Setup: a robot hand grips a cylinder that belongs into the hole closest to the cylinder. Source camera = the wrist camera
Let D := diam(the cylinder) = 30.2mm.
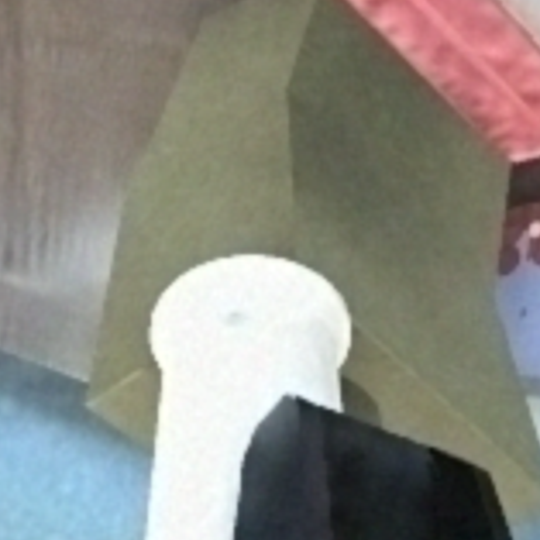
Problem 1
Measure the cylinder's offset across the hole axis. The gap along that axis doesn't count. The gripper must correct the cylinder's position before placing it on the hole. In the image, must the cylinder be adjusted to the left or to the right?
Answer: To the right

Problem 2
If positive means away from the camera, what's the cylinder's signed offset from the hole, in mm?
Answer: -29 mm
